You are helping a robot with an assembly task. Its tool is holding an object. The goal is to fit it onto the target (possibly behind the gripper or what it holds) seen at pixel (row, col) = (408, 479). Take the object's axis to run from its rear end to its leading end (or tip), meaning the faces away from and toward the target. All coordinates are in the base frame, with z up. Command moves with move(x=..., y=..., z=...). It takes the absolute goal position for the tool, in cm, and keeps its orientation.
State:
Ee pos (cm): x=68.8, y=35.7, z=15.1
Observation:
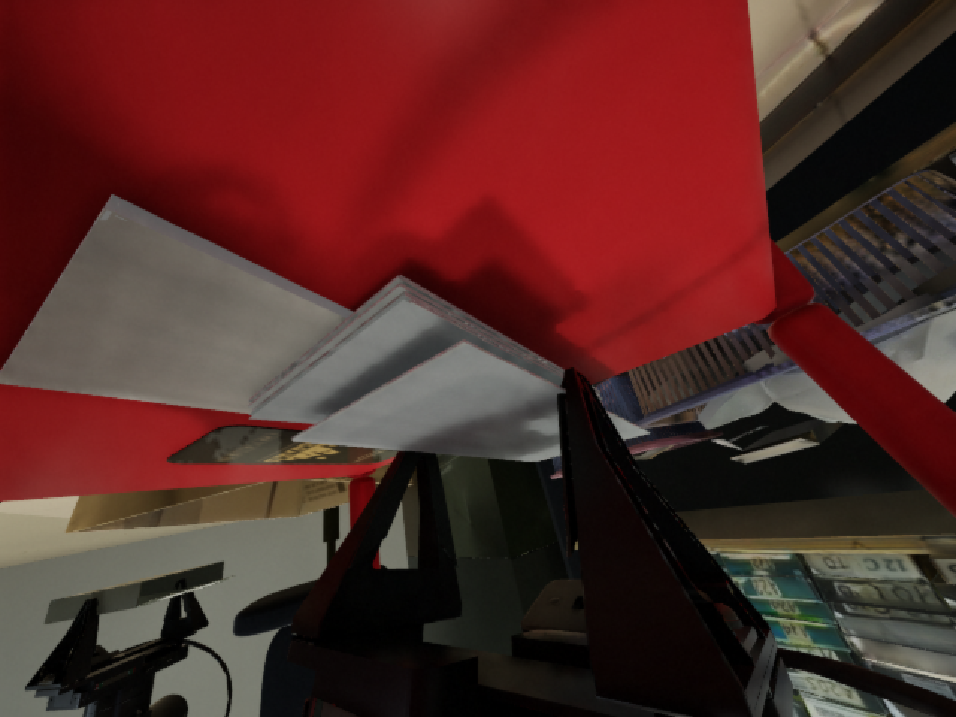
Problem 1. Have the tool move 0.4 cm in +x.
move(x=69.2, y=35.7, z=15.1)
